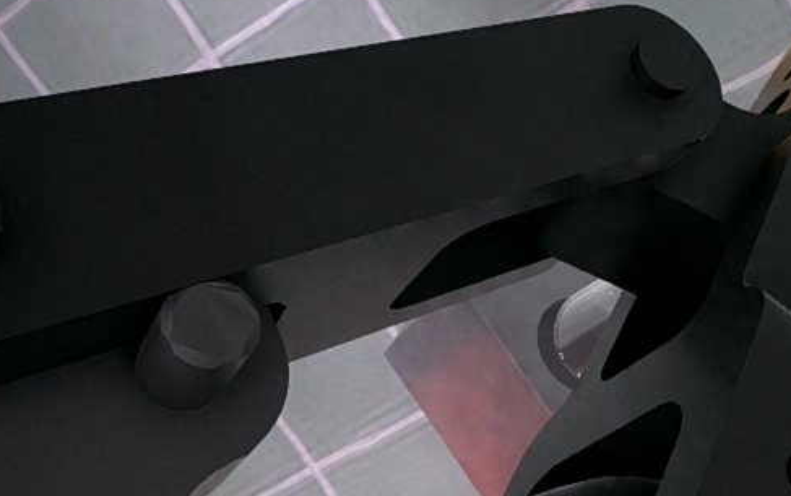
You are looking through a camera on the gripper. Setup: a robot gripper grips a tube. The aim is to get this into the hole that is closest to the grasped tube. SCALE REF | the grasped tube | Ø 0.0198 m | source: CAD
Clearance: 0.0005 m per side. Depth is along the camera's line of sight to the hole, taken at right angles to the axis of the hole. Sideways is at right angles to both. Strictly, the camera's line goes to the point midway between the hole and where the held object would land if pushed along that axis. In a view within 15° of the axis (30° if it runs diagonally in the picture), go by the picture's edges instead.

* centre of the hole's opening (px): (583, 344)
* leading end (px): (599, 336)
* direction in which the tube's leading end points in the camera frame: [-0.39, 0.28, 0.88]
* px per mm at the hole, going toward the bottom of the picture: 4.9
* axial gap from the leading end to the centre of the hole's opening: 4 mm
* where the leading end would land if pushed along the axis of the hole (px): (589, 344)
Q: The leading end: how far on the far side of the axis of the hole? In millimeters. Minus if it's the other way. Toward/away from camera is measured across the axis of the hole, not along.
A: 1
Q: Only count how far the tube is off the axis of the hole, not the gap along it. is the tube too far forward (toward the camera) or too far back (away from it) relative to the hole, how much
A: too far back, 1 mm
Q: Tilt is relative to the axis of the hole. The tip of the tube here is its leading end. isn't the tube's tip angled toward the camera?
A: no
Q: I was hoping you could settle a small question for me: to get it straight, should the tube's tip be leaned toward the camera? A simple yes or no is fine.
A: Yes
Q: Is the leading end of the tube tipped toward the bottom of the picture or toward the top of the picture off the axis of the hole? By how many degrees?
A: up, 4°
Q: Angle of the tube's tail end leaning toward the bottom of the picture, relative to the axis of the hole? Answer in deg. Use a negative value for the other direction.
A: 4
